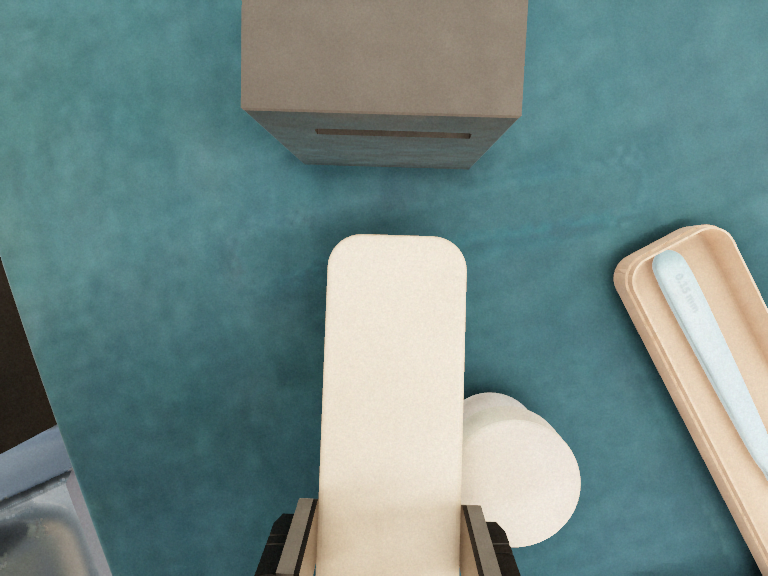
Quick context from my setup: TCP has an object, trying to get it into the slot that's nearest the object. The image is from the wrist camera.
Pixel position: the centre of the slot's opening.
[393, 133]
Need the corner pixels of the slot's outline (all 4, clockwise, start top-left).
[313, 128], [473, 133], [469, 138], [317, 134]
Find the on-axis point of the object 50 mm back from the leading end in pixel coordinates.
[393, 372]
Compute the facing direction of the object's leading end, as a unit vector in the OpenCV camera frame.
[0.03, -1.00, 0.05]
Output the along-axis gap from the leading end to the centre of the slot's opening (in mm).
34 mm
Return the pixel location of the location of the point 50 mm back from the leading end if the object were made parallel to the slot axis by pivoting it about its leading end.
[393, 368]
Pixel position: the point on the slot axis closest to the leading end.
[389, 234]
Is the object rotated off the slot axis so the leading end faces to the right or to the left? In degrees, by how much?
0°
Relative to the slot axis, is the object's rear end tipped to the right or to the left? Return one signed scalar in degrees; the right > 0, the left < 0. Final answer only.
0
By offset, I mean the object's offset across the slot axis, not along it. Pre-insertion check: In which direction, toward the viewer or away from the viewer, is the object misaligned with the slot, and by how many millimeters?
Away from the viewer, 12 mm
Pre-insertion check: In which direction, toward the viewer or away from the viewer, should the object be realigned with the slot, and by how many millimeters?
Toward the viewer, 12 mm
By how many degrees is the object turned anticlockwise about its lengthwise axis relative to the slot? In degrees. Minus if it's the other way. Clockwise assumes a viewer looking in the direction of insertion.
-1
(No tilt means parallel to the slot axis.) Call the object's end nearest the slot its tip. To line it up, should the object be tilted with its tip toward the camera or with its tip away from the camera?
Tilt it 8° with its tip toward the camera.
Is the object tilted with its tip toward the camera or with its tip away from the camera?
It's tilted 8° with its tip away from the camera.
